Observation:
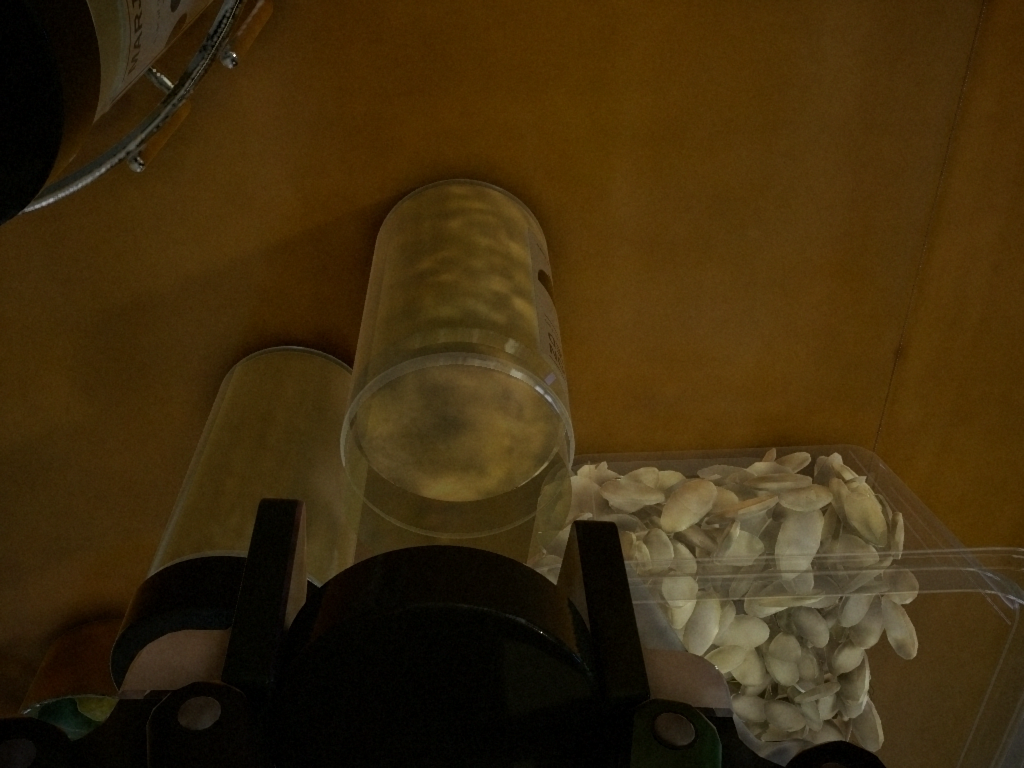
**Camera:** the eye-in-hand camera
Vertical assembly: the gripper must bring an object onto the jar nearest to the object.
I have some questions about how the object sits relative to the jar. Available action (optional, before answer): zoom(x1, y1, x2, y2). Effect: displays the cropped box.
zoom(200, 220, 740, 760)
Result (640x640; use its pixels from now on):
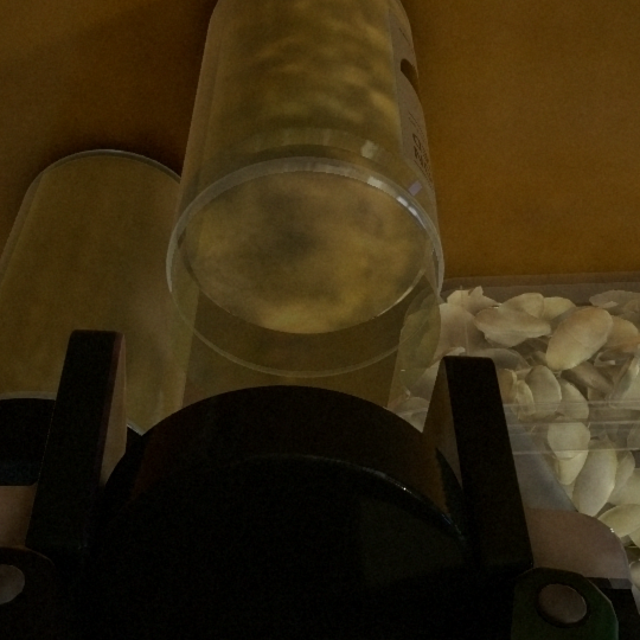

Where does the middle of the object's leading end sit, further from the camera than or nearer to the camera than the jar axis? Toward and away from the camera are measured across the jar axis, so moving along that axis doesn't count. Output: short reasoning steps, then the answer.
Leading end at (283, 535), jar at (304, 331)
Gap along the axis ≈ 33.3 mm
Pushed straight on, it lands at (292, 345)
Its miss has a component of 14.3 px further from the camera
Scale that way ≈ 5.12 px/mm
Offset = 14.3 / 5.12 = 2.8 mm
Answer: Further

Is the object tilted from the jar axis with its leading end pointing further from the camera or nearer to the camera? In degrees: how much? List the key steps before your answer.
Leading end at (283, 535)
10 mm back along its center line: (282, 598)
If it were straight, that would be at (280, 609)
The difference has a component of 9.1 px nearer to the camera
At about 5.32 px/mm, that's 9.1 / 5.32 = 1.7 mm
Its tail end leans asin(1.7 / 10) = 10° that way, so its leading end points further from the camera
Answer: 10° further

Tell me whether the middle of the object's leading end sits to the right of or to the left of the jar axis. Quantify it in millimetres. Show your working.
Leading end at (283, 535), jar at (304, 331)
Gap along the axis ≈ 33.3 mm
Pushed straight on, it lands at (292, 345)
Its miss has a component of 11.5 px to the left
Scale that way ≈ 6.95 px/mm
Offset = 11.5 / 6.95 = 1.7 mm
Answer: 1.7 mm left
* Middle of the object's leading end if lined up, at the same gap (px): (298, 521)
